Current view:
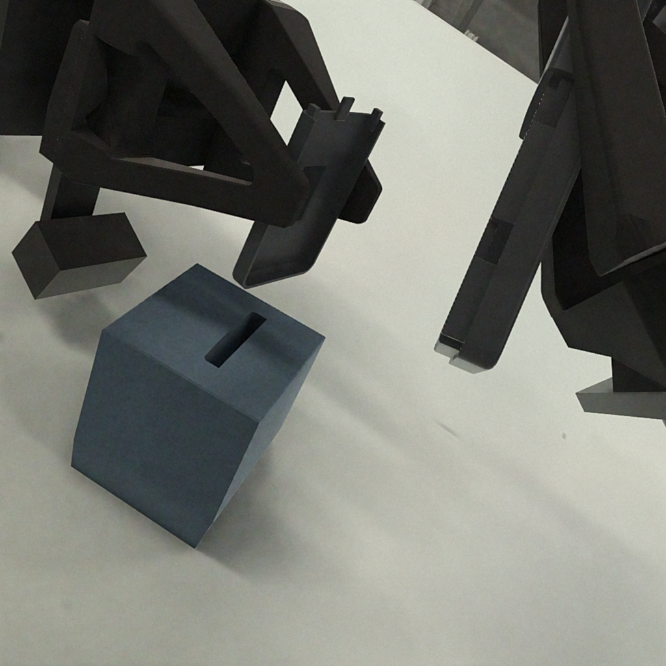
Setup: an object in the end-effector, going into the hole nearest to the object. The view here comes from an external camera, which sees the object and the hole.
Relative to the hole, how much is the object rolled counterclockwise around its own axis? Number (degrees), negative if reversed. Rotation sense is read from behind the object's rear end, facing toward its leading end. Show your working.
Across its leading end, its midline runs from (263, 270) to (276, 281)
Matched to the hole, that would run from (262, 270) to (278, 280)
So it's rolled about 17° clockwise
Final answer: -17
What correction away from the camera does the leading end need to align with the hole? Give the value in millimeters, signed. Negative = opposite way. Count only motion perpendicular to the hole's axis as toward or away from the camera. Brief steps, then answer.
Leading end at (270, 275), hole at (236, 337)
Gap along the axis ≈ 29.2 mm
Pushed straight in, it lands at (243, 341)
Its miss has a component of 1.5 px towards the camera
Scale that way ≈ 1.69 px/mm
Offset = 1.5 / 1.69 = 0.9 mm
Final answer: 0.9
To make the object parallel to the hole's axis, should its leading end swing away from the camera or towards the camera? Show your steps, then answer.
If it were straight, the object would be seen about 59° from end-on
It's seen about 62° from end-on
Its rear end leans 62 - 59 = 3° away from the camera, so its leading end points towards the camera
Final answer: away
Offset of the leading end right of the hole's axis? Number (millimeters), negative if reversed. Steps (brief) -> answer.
Leading end at (270, 275), hole at (236, 337)
Gap along the axis ≈ 29.2 mm
Pushed straight in, it lands at (243, 341)
Its miss has a component of 8.0 px right
Scale that way ≈ 2.86 px/mm
Offset = 8.0 / 2.86 = 2.8 mm
Final answer: 2.8
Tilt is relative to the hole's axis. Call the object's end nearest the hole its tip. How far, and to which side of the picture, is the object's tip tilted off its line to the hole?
3° to the left
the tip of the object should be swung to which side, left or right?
right
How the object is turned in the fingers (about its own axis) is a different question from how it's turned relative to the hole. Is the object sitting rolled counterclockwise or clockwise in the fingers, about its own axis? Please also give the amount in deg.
1 deg counterclockwise
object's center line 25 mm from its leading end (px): (300, 211)
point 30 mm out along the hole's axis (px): (263, 269)
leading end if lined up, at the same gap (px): (262, 271)
